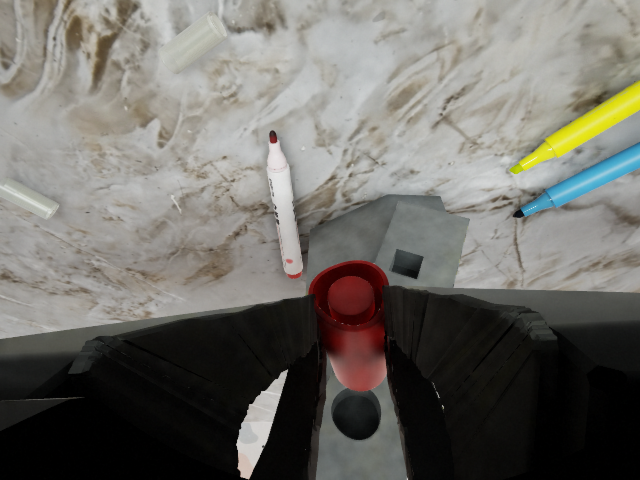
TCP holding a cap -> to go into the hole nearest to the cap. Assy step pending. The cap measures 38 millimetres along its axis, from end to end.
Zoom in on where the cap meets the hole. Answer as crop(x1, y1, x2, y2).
crop(260, 210, 530, 480)
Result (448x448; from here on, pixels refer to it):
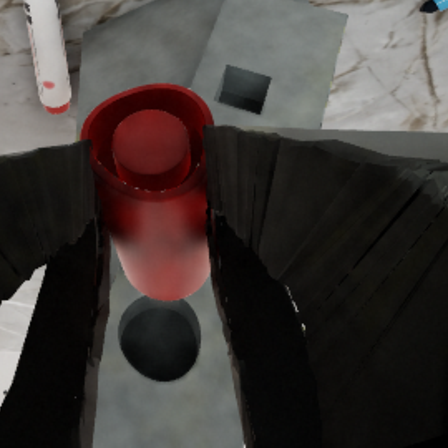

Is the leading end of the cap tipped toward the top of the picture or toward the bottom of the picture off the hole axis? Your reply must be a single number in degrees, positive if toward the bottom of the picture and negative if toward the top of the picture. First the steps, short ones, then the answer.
Leading end at (166, 254)
30 mm back along its center line: (153, 166)
If it were straight, that would be at (171, 180)
The difference has a component of 14.9 px toward the top of the picture
At about 7.02 px/mm, that's 14.9 / 7.02 = 2.1 mm
Its tail end leans asin(2.1 / 30) = 4° that way, so its leading end points toward the bottom of the picture
=> 4

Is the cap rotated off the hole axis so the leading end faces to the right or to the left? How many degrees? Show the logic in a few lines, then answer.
Leading end at (166, 254)
30 mm back along its center line: (153, 166)
If it were straight, that would be at (171, 180)
The difference has a component of 17.3 px to the left
At about 7.6 px/mm, that's 17.3 / 7.6 = 2.3 mm
Its tail end leans asin(2.3 / 30) = 4° that way, so its leading end points to the right
=> right, 4 degrees

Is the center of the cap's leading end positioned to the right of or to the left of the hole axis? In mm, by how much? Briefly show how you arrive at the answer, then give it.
Leading end at (166, 254), hole at (160, 334)
Gap along the axis ≈ 64.3 mm
Pushed straight in, it lands at (160, 336)
Its miss has a component of 0.5 px to the right
Scale that way ≈ 3.95 px/mm
Offset = 0.5 / 3.95 = 0.1 mm
=> right, 0.1 mm
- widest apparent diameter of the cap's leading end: 92 px
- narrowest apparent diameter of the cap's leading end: 89 px
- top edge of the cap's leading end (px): (164, 211)
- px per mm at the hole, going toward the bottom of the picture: 4.3
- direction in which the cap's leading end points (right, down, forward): [0.14, 0.64, 0.75]
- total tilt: 6 degrees
